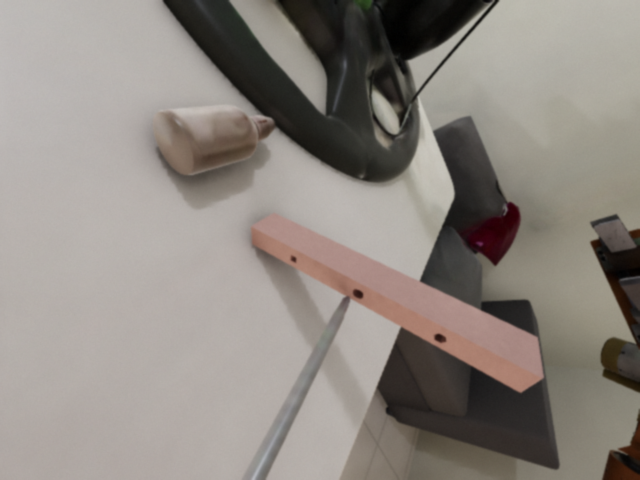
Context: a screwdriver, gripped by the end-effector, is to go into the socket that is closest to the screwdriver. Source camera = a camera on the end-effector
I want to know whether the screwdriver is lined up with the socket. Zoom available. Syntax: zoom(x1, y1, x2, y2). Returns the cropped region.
zoom(290, 260, 390, 360)
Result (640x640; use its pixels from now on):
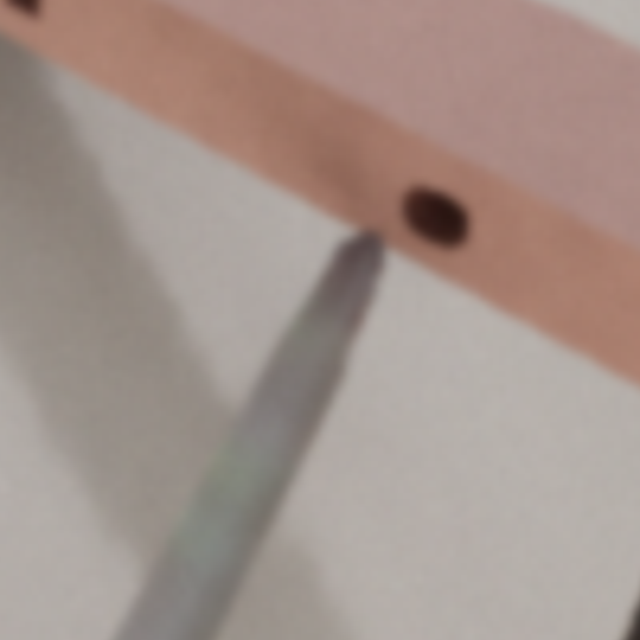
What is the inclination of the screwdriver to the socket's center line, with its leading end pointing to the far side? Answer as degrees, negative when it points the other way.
9
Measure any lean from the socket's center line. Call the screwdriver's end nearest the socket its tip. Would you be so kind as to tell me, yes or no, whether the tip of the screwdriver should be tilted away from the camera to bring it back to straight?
No
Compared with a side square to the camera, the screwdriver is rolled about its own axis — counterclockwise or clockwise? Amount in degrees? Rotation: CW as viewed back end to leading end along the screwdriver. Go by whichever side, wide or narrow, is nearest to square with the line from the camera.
Can't tell exactly from this view: somewhere between 20° clockwise and 15° counterclockwise. A closer look or another angle would help.
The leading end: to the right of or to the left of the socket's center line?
left
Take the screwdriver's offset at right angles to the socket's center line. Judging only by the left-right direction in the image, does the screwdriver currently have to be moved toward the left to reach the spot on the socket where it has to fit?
No
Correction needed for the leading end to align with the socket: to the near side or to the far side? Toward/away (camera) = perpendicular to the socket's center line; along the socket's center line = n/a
near side
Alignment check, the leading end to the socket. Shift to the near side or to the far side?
near side
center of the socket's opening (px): (435, 217)
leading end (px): (375, 235)
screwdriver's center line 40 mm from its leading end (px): (189, 590)
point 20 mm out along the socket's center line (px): (326, 381)
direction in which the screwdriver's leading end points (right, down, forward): [0.40, -0.39, 0.83]
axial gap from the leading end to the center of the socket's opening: 1 mm
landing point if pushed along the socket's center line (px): (381, 226)
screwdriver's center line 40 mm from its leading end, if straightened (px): (119, 603)
